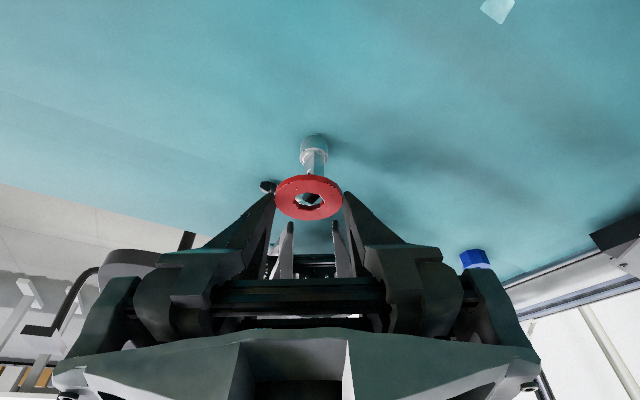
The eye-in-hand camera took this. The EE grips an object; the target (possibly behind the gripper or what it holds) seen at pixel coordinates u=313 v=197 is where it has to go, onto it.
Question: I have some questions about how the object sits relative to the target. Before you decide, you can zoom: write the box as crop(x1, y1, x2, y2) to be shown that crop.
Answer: crop(260, 130, 370, 240)
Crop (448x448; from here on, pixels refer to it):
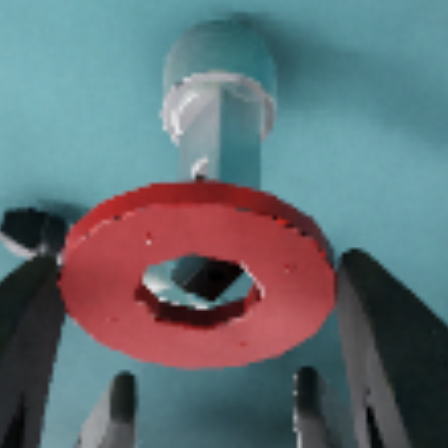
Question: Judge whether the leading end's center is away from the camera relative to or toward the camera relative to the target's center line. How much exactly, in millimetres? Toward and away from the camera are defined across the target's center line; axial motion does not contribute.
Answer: 7.1 mm toward
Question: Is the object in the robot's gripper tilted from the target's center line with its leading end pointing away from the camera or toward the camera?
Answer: Toward
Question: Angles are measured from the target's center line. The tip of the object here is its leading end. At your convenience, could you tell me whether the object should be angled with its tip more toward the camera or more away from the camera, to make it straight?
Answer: Away
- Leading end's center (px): (198, 269)
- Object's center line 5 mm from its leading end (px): (198, 295)
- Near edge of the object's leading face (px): (200, 176)
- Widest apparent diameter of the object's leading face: 273 px
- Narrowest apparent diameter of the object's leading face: 166 px
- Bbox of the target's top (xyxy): [175, 244, 258, 304]
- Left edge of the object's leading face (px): (59, 266)
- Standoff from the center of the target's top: 4.9 mm
